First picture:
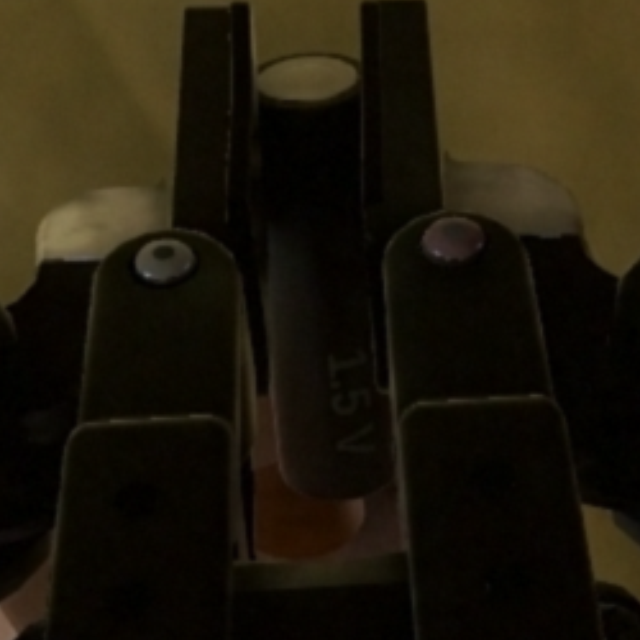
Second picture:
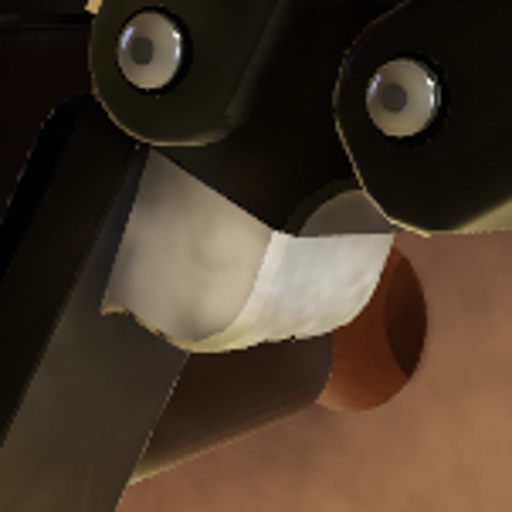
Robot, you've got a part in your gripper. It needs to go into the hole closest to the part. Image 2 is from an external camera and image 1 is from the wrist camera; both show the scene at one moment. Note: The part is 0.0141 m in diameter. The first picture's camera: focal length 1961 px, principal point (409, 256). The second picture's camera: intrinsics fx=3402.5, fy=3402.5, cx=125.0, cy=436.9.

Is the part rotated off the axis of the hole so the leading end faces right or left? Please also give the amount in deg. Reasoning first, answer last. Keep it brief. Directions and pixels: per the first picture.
Leading end at (342, 474)
50 mm back along its center line: (307, 82)
If it were straight, that would be at (357, 120)
The difference has a component of 51.3 px left
At about 10.0 px/mm, that's 51.3 / 10.0 = 5.1 mm
Its rear end leans asin(5.1 / 50) = 6° that way, so its leading end points right
Answer: Right, 6 deg
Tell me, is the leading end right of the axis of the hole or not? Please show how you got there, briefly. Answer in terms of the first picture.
Leading end at (342, 474), hole at (296, 508)
Gap along the axis ≈ 0.8 mm
Pushed straight in, it lands at (342, 479)
Its miss has a component of 44.6 px right
Scale that way ≈ 8.77 px/mm
Offset = 44.6 / 8.77 = 5.1 mm
Answer: Yes
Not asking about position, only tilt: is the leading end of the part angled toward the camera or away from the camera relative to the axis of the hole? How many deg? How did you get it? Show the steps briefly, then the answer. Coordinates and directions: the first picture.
Leading end at (342, 474)
50 mm back along its center line: (307, 82)
If it were straight, that would be at (357, 120)
The difference has a component of 42.8 px away from the camera
At about 5.75 px/mm, that's 42.8 / 5.75 = 7.4 mm
Its rear end leans asin(7.4 / 50) = 9° that way, so its leading end points toward the camera
Answer: Toward, 9 deg
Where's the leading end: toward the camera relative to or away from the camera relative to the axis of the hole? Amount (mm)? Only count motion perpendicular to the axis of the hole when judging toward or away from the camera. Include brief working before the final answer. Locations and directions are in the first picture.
The first picture: leading end at (342, 474), hole at (296, 508)
The second picture: leading end at (275, 332), hole at (348, 320)
Let g be the gap along the axis, d the offset away from the first picture's camera, and s the offset to the right in the first picture
s ≈ 5.1 mm
In the first picture it looks 3.9 mm out along the axis: 0.68 g + 0.73 d - 0.01 s = 3.9
In the second picture it looks 0.8 mm across the axis (down is positive): 0.81 d - 0.58 s = 0.8
Solving: g = 0.8 mm, d = 4.6 mm
Answer: Away, 4.6 mm
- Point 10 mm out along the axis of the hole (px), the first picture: (298, 445)
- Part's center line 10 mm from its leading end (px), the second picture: (207, 358)
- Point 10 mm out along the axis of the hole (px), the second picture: (279, 323)
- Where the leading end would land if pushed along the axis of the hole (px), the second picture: (281, 332)
